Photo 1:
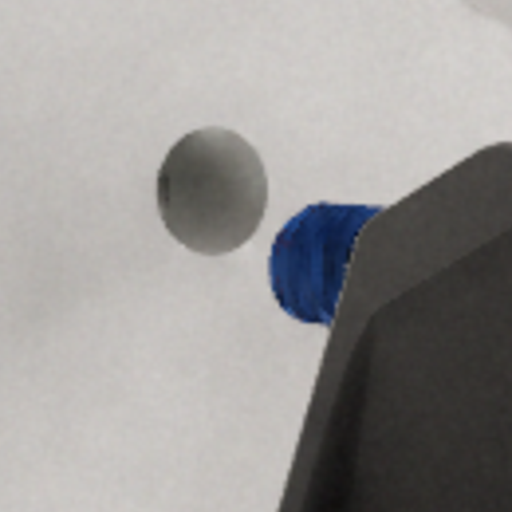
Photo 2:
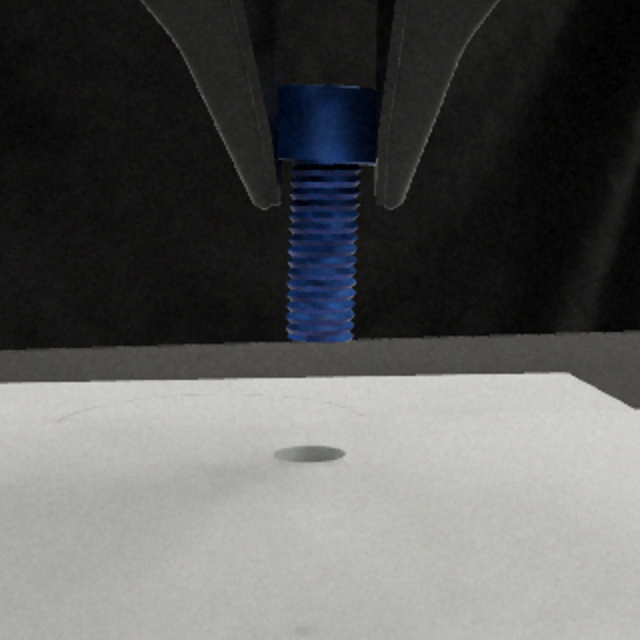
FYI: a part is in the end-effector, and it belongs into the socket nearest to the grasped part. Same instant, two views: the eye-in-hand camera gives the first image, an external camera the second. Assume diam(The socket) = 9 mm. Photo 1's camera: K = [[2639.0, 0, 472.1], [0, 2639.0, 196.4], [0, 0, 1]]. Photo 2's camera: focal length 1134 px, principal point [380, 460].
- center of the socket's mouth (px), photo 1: [214, 191]
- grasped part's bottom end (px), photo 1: [317, 262]
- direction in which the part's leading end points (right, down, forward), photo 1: [-0.62, -0.04, 0.78]
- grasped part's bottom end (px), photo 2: [319, 337]
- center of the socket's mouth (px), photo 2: [309, 453]
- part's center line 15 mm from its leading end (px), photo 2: [324, 208]
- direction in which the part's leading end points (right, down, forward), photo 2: [-0.05, 0.97, 0.25]
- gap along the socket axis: 1.52 cm
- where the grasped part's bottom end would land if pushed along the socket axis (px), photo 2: [320, 461]
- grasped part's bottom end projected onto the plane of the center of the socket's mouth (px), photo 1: [199, 256]

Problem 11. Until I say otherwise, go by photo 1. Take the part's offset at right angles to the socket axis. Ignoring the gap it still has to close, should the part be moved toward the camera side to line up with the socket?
No

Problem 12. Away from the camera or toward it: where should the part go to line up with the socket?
Away from it

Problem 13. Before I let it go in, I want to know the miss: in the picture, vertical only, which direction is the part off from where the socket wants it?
Down

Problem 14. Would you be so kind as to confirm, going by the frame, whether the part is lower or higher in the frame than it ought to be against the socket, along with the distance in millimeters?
Lower, 4.7 mm

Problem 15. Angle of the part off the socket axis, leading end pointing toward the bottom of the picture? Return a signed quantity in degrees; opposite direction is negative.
-2

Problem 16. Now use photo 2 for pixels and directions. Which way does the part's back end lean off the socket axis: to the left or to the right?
right

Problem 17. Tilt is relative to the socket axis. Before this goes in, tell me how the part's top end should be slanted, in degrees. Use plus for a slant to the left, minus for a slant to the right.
+3°
